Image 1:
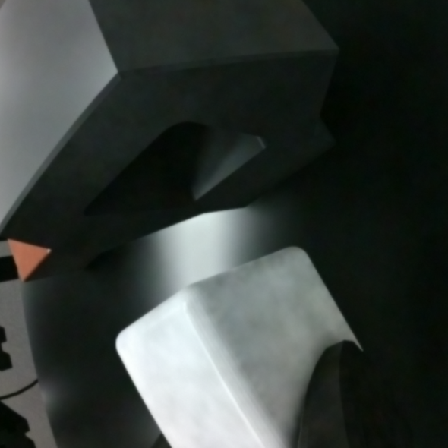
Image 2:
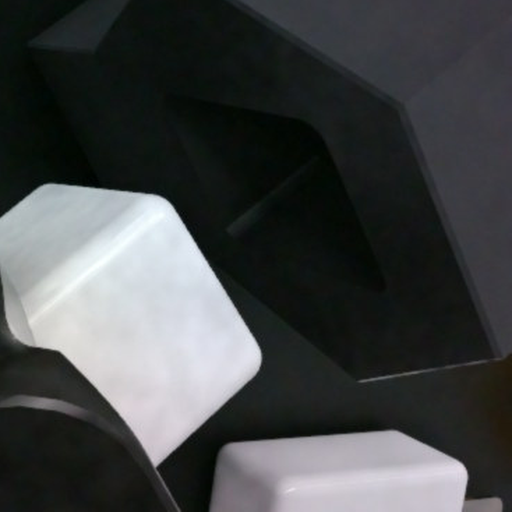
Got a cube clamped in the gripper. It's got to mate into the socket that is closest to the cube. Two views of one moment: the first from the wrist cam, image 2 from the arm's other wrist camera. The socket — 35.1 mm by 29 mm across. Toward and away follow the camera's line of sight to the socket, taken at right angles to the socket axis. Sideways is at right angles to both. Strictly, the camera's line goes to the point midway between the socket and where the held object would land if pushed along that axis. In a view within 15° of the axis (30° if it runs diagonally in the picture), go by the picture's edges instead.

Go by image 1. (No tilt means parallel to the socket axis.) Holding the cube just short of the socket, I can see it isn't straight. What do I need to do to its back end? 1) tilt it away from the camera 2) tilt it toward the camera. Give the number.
1
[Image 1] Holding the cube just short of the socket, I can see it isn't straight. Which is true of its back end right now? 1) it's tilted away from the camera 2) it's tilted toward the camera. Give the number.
2
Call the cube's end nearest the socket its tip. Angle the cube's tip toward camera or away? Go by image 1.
toward
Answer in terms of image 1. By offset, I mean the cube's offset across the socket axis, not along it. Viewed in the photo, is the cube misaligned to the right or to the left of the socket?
Left
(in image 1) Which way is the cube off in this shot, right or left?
It's off to the left.
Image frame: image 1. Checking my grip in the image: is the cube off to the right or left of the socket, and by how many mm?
Left, 6.0 mm
